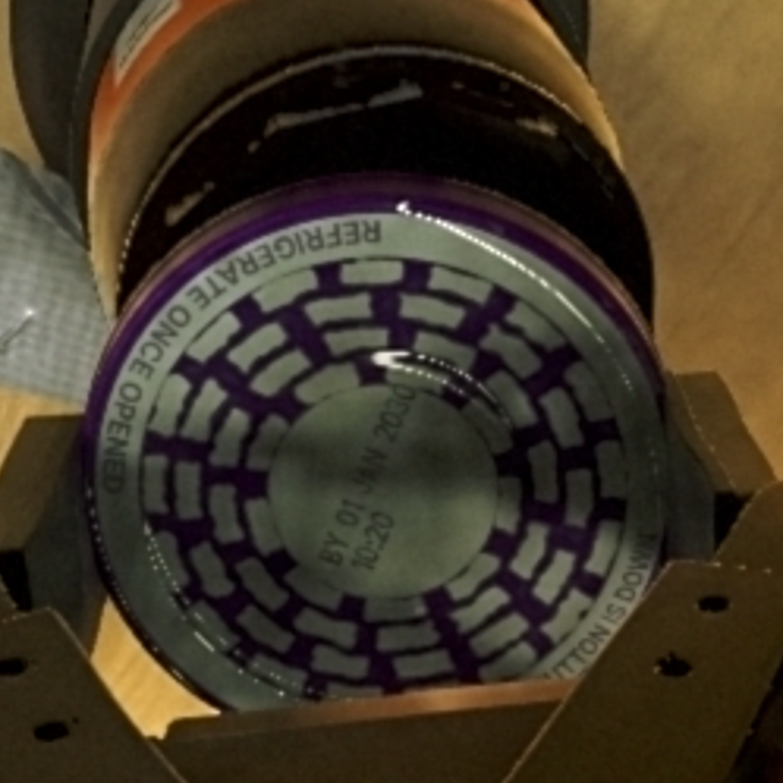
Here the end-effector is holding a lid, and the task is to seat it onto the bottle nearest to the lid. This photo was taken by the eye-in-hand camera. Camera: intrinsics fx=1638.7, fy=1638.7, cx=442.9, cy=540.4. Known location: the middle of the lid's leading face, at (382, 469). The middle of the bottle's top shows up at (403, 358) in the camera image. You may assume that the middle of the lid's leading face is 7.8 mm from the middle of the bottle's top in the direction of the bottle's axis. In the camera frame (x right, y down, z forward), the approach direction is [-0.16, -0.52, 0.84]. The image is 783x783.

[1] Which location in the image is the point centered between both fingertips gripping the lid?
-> (381, 451)

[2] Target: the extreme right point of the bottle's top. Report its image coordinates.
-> (656, 282)

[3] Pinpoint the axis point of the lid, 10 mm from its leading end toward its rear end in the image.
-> (383, 502)

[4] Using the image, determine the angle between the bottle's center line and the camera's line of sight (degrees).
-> 27°

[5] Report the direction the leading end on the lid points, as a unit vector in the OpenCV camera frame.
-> [-0.04, -0.40, 0.92]

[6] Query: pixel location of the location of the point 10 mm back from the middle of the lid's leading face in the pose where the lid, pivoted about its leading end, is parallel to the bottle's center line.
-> (394, 513)

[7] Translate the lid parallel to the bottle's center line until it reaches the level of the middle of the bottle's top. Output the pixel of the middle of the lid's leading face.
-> (374, 437)

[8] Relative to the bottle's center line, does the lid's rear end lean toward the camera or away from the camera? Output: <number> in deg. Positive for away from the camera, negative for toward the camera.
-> -10

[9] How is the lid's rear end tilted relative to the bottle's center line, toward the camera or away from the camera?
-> toward

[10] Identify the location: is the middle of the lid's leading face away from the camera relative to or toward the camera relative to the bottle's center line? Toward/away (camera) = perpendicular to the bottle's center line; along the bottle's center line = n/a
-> away

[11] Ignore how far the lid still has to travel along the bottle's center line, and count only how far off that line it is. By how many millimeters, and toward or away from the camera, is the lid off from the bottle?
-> 9 mm away from the camera.
